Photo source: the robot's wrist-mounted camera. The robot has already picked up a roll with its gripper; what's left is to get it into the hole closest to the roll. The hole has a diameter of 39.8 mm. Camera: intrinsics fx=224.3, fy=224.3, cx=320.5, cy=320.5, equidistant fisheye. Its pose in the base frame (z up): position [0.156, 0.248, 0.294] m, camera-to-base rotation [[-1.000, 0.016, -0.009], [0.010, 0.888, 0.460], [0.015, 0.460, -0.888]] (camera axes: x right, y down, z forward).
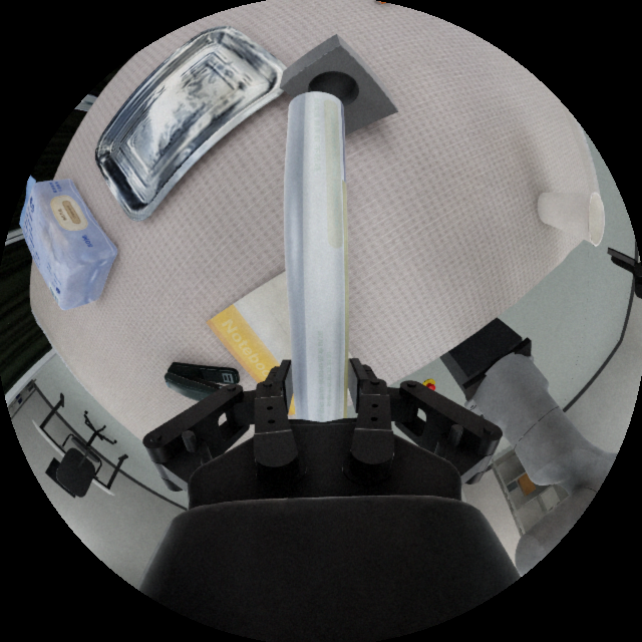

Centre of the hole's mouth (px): (333, 90)
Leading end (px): (315, 107)
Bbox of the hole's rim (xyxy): [307, 71, 358, 108]
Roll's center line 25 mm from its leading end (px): (316, 131)
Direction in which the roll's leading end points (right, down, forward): [-0.02, -0.98, -0.19]
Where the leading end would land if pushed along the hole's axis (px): (315, 90)

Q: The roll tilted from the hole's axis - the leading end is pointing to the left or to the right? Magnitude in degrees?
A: Right, 1°

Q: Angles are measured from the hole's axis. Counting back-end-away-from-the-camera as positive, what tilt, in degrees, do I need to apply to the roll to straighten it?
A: -14 degrees

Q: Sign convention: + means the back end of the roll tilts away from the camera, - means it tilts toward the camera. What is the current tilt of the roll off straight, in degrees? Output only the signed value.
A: +14

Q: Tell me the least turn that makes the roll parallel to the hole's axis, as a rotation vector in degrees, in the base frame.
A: [14, 0, 0]

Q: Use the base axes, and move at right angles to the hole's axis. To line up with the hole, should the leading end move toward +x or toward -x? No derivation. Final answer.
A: -x

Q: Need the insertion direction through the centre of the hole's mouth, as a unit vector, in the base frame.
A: [0.00, -0.87, -0.50]

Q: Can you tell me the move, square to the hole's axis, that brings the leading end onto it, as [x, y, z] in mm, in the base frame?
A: [-14.0, -0.2, 0.3]
